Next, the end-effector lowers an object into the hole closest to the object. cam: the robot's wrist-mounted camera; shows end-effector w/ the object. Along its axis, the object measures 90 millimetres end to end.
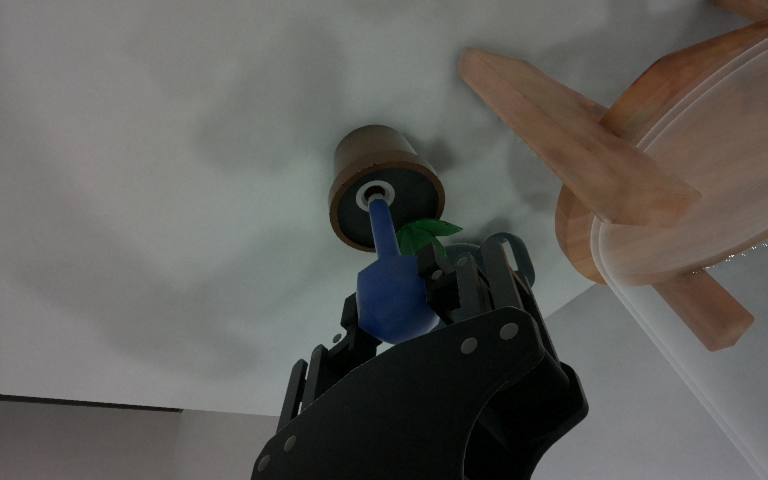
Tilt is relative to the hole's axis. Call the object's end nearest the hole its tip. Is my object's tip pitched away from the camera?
Yes.

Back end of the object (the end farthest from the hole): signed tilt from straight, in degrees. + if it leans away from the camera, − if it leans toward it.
-7°

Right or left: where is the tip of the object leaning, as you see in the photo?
right

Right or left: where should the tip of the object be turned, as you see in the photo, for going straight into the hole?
left

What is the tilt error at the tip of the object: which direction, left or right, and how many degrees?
Right, 2°
